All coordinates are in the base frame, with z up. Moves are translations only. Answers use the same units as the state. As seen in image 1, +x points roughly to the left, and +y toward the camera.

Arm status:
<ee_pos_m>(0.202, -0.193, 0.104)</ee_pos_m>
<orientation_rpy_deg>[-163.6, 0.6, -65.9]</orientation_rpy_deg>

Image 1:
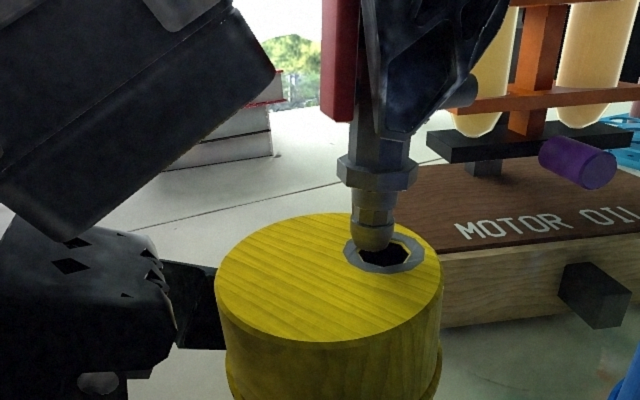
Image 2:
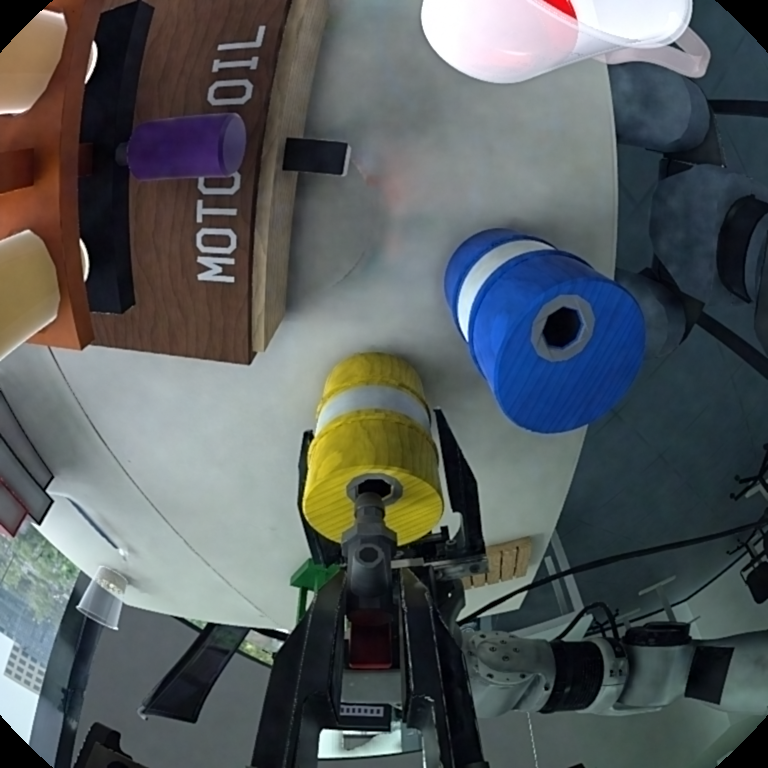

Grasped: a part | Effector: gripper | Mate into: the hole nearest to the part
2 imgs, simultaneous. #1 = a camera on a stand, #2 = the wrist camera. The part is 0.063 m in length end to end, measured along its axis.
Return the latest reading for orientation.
[-163.6, 0.6, -65.9]

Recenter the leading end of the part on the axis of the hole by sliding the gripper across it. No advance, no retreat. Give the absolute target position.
(0.198, -0.192, 0.104)
